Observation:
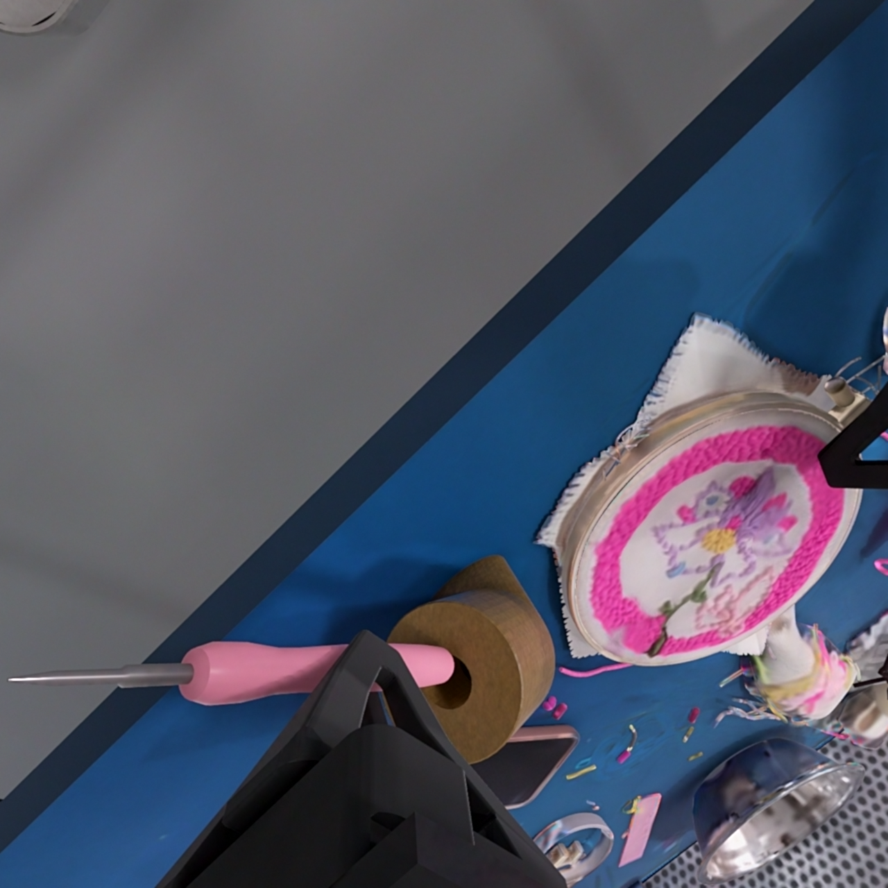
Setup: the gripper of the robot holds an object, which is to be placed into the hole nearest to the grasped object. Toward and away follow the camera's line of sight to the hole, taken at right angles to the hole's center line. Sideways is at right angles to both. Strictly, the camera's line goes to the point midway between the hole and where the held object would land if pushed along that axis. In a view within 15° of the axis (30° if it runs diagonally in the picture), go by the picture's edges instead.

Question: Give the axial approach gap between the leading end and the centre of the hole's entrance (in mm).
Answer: 3.2

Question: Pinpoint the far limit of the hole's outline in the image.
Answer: [426, 693]

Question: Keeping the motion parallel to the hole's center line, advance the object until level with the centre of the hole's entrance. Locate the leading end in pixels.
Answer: [444, 662]

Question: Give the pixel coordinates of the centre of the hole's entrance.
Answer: [447, 681]

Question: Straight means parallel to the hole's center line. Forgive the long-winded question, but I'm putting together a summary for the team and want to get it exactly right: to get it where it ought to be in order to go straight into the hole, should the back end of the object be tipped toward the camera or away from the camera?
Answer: Toward

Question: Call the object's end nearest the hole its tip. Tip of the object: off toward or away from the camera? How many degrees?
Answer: Toward, 3°

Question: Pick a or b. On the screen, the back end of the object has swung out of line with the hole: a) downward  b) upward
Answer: b

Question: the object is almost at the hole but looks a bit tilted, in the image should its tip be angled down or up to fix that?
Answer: its tip should be angled up.

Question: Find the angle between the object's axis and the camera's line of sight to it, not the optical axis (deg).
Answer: 32

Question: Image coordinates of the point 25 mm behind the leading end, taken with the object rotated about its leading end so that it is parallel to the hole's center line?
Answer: [408, 682]

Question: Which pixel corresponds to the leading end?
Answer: [441, 664]

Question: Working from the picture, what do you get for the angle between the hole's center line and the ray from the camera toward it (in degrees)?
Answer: 27
